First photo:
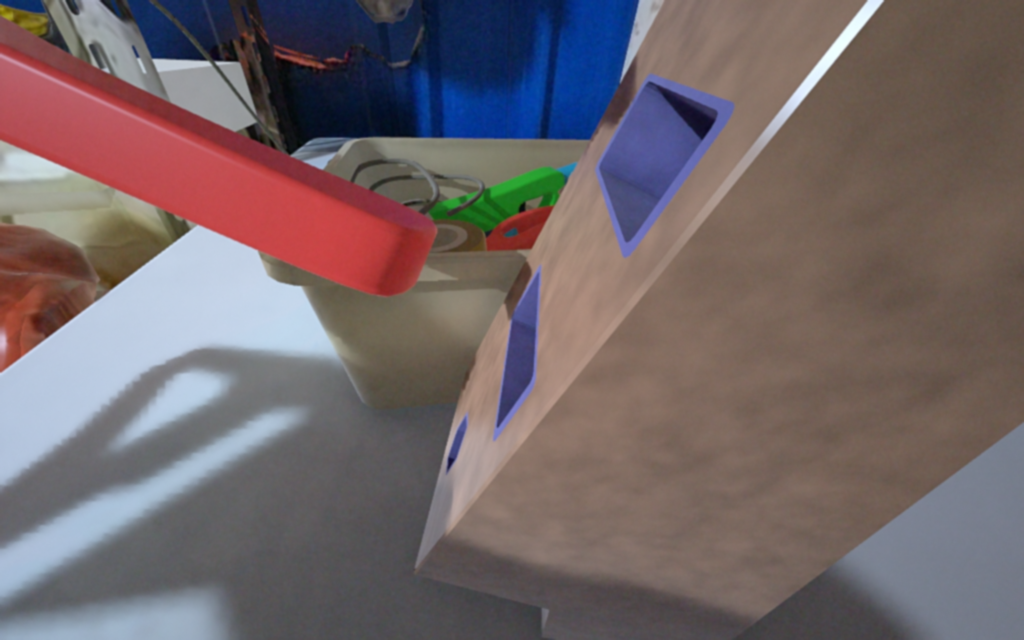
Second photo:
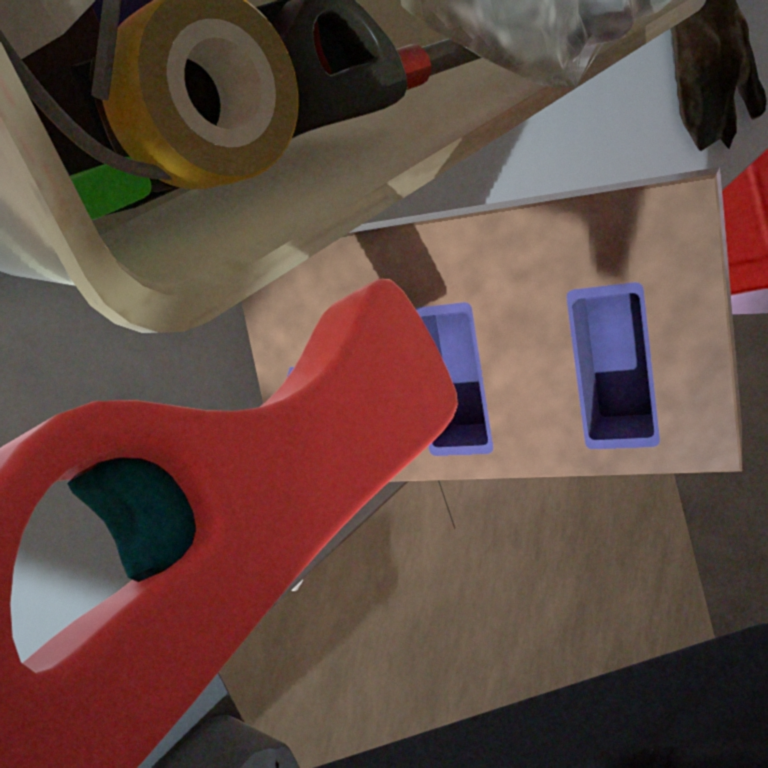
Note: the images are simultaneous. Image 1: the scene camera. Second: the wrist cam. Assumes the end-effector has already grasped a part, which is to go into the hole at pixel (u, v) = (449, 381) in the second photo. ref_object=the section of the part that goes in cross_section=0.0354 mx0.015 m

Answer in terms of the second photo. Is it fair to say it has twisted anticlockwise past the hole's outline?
Yes
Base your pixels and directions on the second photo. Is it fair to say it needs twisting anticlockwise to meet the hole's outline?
No
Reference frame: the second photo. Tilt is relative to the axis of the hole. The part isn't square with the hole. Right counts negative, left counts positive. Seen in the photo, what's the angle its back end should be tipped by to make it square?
2°
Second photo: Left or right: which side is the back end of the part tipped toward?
Right
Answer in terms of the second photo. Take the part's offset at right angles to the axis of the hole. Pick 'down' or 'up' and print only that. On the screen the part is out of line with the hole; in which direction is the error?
up
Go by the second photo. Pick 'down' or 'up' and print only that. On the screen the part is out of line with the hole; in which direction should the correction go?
down
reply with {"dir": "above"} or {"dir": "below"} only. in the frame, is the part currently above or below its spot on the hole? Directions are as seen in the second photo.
{"dir": "above"}
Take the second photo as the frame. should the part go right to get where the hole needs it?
yes
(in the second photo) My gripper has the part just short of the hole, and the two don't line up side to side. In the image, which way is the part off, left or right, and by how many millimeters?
Left, 2.8 mm
